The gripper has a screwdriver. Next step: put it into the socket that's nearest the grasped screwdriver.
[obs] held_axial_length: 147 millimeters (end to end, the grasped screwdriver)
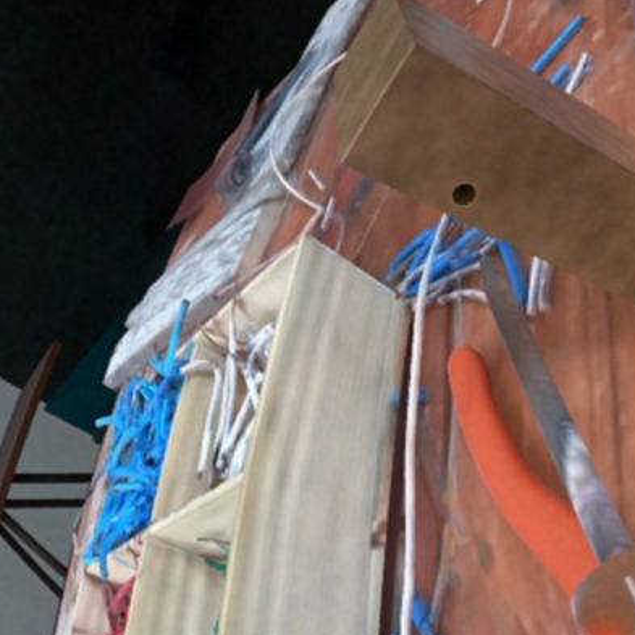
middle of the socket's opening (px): (464, 194)
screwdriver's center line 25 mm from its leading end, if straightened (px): (522, 350)
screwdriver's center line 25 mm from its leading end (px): (524, 348)
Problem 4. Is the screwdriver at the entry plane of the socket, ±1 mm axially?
no
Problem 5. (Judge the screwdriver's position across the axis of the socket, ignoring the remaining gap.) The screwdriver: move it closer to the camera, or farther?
Farther
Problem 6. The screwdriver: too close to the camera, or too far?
Too close
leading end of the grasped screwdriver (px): (485, 261)
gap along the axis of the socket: 34 mm
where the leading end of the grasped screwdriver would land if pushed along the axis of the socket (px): (452, 176)
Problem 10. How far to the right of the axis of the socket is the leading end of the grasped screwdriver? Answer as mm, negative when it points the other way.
-1
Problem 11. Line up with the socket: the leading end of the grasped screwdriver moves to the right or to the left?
right
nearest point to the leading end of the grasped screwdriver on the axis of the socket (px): (500, 281)
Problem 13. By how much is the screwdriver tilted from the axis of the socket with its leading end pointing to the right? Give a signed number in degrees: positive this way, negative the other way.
-1
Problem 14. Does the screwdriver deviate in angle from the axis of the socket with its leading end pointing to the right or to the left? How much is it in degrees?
1° left
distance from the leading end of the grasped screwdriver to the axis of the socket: 5 mm
